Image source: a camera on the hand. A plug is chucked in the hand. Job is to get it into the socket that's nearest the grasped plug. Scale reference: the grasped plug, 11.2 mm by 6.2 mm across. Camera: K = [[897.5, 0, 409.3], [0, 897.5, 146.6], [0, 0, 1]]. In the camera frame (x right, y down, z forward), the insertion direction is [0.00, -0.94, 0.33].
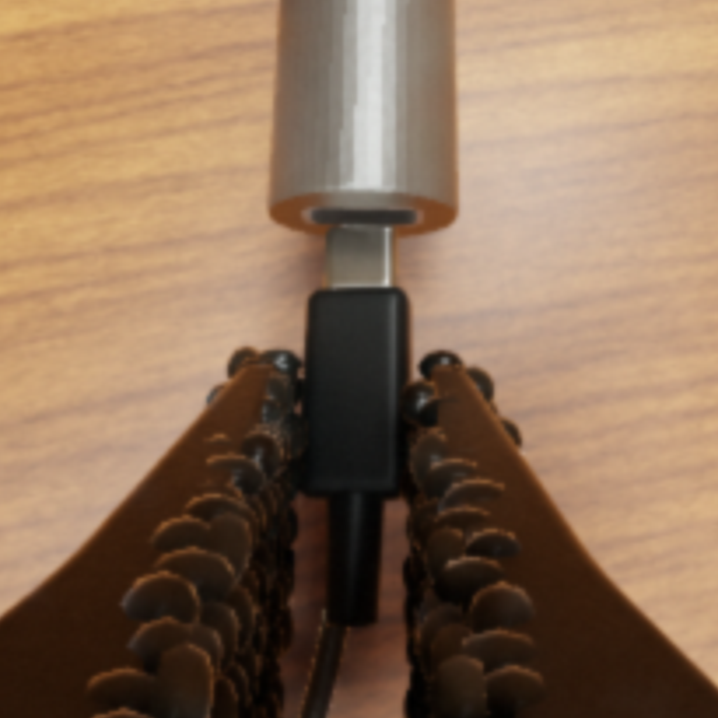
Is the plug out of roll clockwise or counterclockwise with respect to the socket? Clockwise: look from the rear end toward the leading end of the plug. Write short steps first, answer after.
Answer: Across its leading end, its midline runs from [326, 227] to [397, 224]
Matched to the socket, that would run from [325, 225] to [397, 226]
So it's rolled about 9° counterclockwise
Answer: Counterclockwise
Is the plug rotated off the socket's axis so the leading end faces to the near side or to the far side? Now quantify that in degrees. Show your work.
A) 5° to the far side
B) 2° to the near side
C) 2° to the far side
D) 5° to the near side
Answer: If it were straight, the plug would be seen about 76° from end-on
It's seen about 71° from end-on
Its rear end leans 76 - 71 = 5° to the near side, so its leading end points to the far side
Answer: A
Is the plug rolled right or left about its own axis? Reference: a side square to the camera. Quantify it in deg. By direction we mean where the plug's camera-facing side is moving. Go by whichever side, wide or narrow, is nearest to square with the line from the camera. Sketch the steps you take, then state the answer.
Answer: Across its leading end, its midline runs from [326, 227] to [397, 224]
Square to the camera, that would run from [325, 225] to [397, 226]
So it's rolled about 11° left
Answer: Left, 11°
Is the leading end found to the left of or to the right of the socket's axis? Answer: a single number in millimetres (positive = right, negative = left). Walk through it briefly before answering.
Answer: Leading end at [361, 225], socket at [363, 216]
Gap along the axis ≈ 0.6 mm
Pushed straight in, it lands at [361, 221]
Its miss has a component of 1.1 px left
Scale that way ≈ 8.91 px/mm
Offset = 1.1 / 8.91 = 0.1 mm
Answer: -0.1
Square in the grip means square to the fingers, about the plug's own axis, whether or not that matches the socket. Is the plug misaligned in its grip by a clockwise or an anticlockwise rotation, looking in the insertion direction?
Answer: Anticlockwise
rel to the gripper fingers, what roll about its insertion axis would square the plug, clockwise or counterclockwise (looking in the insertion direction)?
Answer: clockwise
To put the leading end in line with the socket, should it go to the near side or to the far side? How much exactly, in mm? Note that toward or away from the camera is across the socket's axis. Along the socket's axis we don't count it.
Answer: Near side, 1.9 mm
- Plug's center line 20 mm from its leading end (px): [357, 408]
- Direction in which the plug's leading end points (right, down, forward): [0.00, -0.91, 0.41]
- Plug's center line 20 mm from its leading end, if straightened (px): [357, 409]
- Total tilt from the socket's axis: 5°
